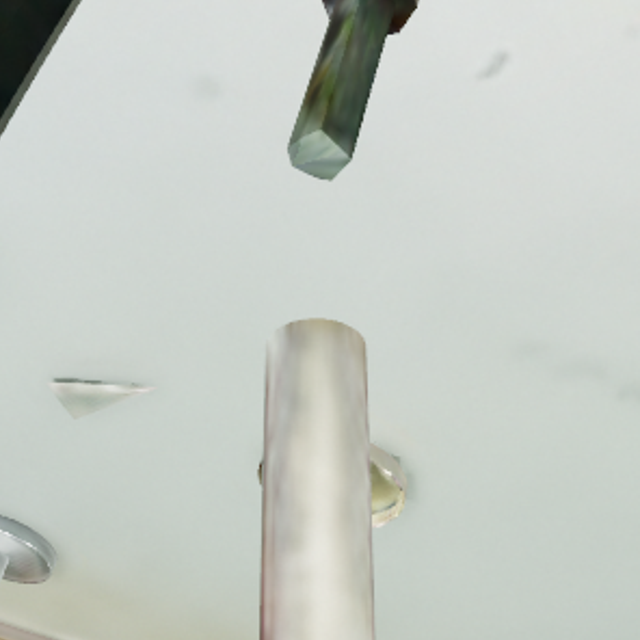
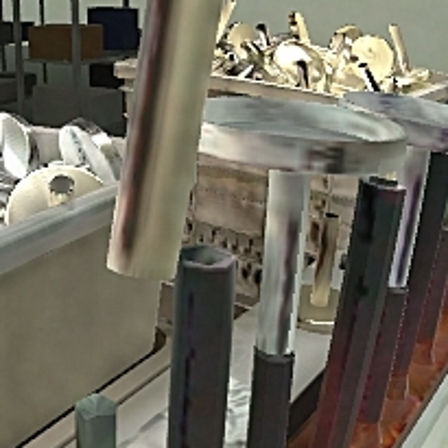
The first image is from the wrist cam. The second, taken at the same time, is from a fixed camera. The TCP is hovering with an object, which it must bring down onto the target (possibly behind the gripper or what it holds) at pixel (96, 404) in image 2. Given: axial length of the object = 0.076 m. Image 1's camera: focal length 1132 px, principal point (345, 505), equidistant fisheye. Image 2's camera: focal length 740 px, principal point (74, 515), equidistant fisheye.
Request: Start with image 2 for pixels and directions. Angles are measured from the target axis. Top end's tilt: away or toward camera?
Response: away

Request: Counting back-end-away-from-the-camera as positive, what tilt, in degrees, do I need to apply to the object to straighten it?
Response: -10 degrees

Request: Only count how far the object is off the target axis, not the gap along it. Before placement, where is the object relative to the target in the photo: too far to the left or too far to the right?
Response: It's too far to the right.

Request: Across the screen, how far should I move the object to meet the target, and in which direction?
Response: 8.2 mm to the left

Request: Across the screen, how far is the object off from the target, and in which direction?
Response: 8.2 mm to the right

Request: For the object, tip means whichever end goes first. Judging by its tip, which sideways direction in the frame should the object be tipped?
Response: Right

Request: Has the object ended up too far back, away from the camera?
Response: Yes

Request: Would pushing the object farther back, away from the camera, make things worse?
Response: Yes
